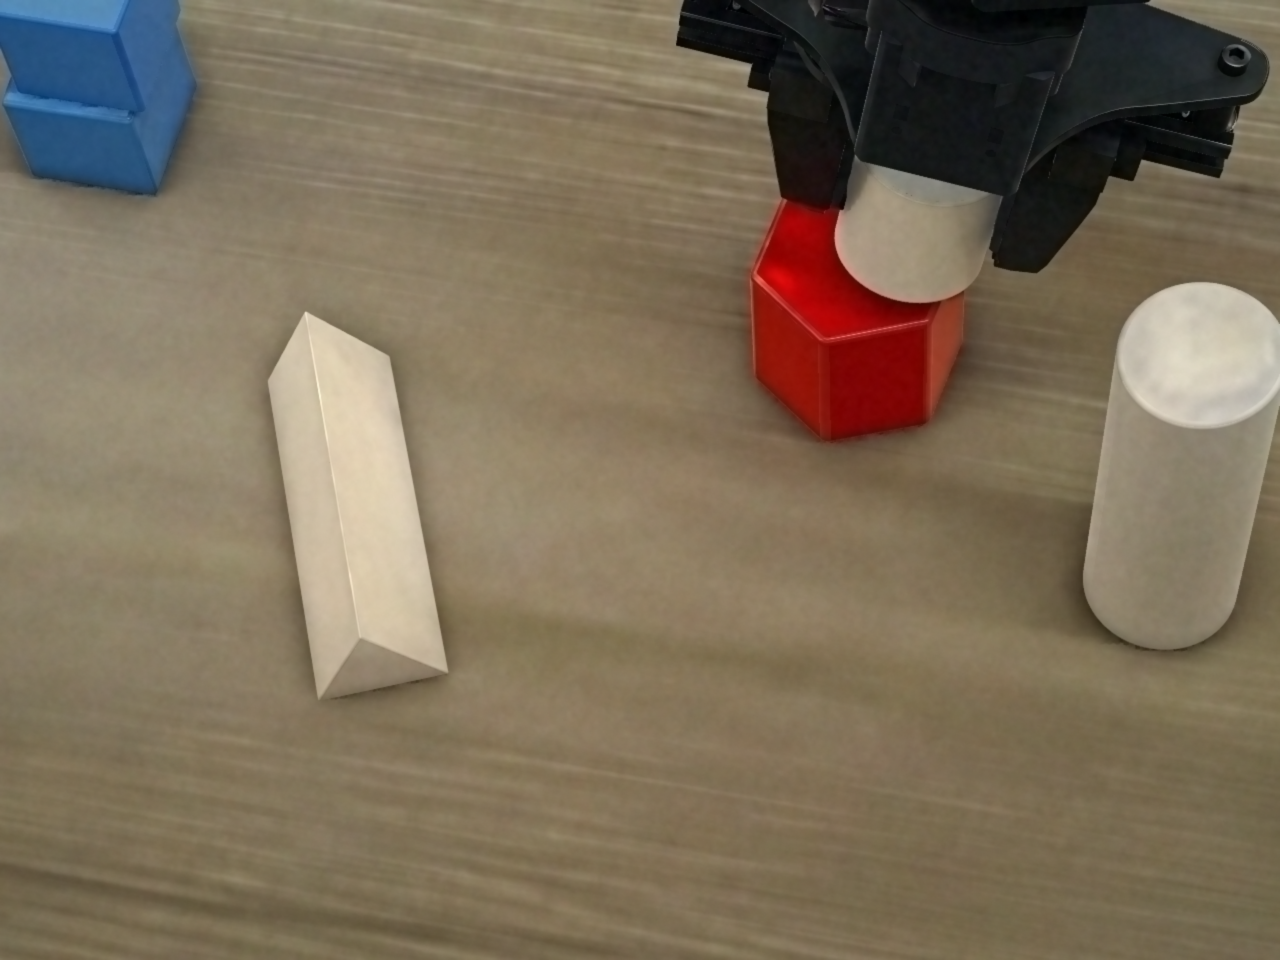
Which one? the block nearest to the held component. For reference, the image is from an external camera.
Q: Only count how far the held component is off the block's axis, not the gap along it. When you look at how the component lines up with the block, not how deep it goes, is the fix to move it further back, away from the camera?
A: Yes

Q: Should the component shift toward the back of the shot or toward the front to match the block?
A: Toward the back

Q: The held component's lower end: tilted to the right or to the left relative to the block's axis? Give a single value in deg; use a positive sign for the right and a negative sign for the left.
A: -10

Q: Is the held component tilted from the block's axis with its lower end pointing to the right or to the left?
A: left

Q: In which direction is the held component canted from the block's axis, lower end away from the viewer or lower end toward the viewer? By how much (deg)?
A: toward, 8°

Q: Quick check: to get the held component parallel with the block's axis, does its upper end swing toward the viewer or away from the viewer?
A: toward
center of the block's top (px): (858,254)
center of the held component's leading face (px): (908,245)
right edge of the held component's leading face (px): (983,253)
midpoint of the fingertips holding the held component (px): (920,200)
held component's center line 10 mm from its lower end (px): (917,212)
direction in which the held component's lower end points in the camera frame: [-0.10, 0.59, 0.80]
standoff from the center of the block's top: 6 mm
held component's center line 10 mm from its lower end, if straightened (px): (908,217)
